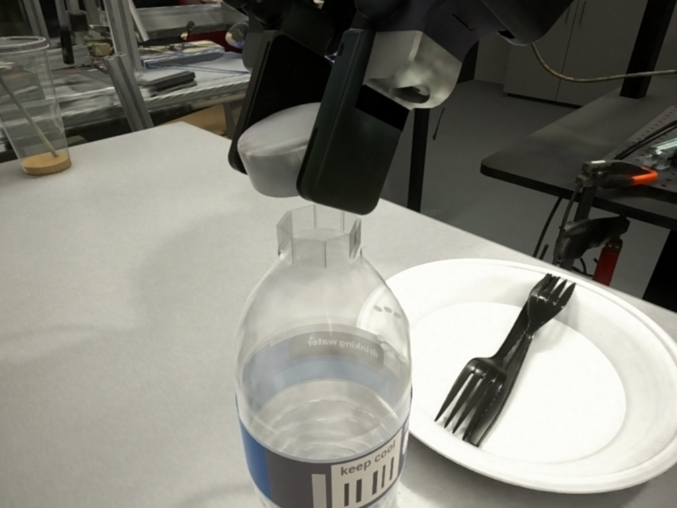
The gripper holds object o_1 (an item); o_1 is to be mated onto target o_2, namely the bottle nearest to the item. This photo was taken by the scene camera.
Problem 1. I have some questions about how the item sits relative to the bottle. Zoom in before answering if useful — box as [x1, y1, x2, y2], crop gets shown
[220, 110, 410, 300]
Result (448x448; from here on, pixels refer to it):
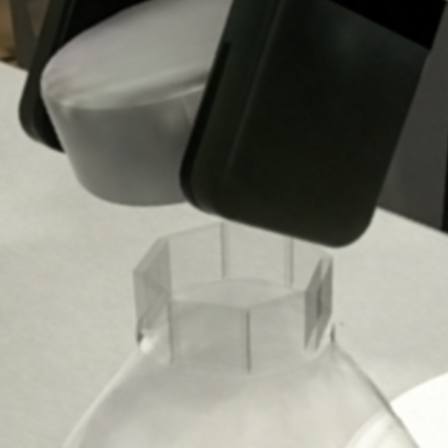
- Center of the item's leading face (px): (203, 137)
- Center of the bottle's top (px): (233, 264)
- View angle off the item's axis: 64.7°
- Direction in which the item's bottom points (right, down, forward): [0.24, 0.77, 0.59]
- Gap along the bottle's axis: 1.70 cm
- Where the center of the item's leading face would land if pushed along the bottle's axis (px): (209, 272)
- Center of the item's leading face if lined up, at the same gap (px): (229, 130)
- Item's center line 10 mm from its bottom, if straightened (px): (199, 49)
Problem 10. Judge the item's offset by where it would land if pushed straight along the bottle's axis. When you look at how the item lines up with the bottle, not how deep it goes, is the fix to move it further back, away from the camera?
Yes
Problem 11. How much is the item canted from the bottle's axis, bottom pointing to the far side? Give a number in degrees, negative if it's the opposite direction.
4.8
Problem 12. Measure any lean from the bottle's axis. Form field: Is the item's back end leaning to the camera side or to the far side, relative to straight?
The back end leans 4.8° to the camera side.
